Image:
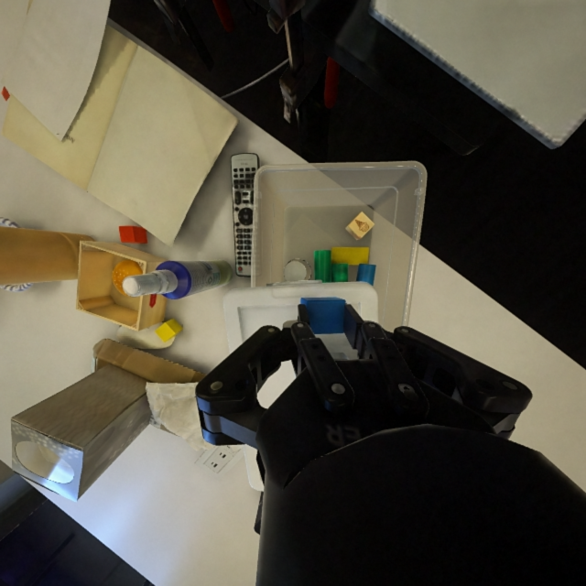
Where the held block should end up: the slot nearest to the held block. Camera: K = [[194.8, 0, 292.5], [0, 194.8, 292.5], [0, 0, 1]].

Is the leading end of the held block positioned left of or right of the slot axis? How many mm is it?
left, 7 mm
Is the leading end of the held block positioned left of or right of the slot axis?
left
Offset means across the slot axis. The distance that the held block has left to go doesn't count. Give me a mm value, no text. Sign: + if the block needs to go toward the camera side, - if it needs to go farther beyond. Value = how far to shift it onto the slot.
5
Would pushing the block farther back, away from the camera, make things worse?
Yes
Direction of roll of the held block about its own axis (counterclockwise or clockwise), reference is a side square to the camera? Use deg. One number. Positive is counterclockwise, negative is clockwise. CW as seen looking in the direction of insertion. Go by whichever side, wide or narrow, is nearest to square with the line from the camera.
+18
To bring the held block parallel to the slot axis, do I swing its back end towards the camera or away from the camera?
towards
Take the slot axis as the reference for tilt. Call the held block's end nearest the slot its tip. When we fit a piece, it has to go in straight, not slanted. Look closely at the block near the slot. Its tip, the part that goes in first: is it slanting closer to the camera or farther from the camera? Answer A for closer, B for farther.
A
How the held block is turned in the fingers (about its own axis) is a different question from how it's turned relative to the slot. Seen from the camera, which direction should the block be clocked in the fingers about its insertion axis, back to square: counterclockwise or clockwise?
clockwise
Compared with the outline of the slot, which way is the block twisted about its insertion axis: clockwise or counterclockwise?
It's twisted counterclockwise.
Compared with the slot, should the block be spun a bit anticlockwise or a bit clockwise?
clockwise
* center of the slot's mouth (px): (327, 357)
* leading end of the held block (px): (321, 331)
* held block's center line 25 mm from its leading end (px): (322, 303)
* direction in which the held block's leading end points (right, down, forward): [-0.02, 0.99, 0.14]
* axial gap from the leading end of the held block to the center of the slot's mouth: 22 mm
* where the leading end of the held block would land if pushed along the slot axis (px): (320, 353)
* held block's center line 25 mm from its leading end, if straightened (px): (322, 304)
